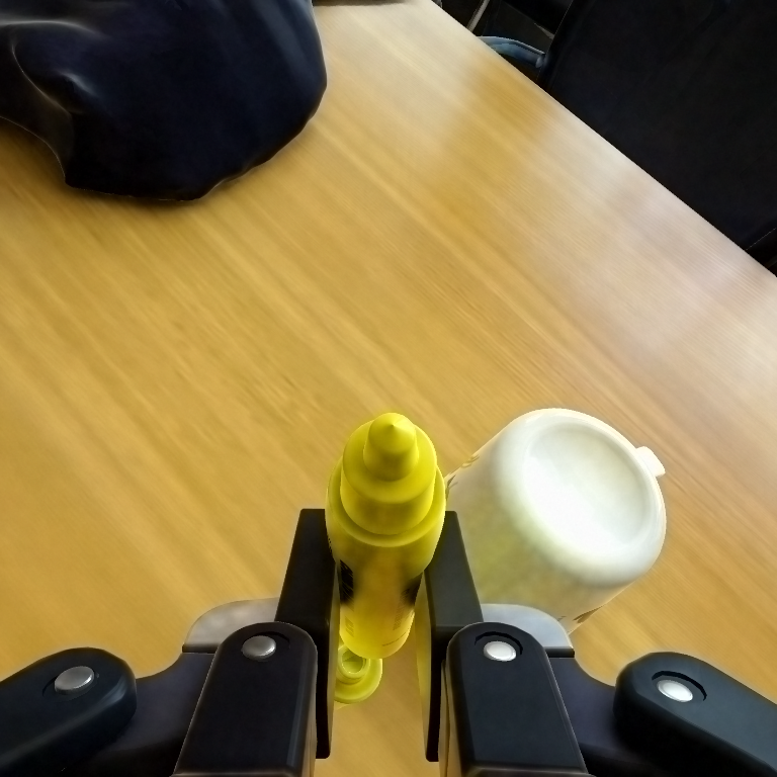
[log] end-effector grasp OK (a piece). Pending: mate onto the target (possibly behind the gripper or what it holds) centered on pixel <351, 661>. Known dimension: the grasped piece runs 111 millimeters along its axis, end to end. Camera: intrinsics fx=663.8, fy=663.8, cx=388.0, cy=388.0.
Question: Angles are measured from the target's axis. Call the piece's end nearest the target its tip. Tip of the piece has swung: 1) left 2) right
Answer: 2
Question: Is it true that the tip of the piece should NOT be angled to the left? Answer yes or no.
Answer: no
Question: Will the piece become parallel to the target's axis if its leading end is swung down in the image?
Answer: Yes
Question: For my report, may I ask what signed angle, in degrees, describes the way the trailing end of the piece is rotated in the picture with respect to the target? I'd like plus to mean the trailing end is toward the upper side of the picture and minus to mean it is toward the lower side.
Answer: -5°
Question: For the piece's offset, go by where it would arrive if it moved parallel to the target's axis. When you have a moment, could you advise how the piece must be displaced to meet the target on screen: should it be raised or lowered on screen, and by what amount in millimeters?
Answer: Lowered, 7.6 mm
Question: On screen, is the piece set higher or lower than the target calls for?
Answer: higher
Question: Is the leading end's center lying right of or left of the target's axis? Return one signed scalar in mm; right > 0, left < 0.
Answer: 2.9
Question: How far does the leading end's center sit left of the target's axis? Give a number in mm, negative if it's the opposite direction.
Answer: -2.9
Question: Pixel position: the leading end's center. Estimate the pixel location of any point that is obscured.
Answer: (374, 621)
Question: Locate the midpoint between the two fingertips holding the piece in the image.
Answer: (379, 558)
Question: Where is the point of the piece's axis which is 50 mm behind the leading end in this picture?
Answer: (379, 569)
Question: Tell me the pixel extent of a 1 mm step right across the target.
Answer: 3.8
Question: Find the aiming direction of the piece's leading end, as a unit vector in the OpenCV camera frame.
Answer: [-0.04, 0.50, 0.87]
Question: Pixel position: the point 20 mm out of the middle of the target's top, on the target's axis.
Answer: (372, 643)
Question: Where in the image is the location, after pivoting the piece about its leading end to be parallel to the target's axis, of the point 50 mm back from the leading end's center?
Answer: (444, 552)
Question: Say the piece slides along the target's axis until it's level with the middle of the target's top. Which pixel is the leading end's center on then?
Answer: (363, 631)
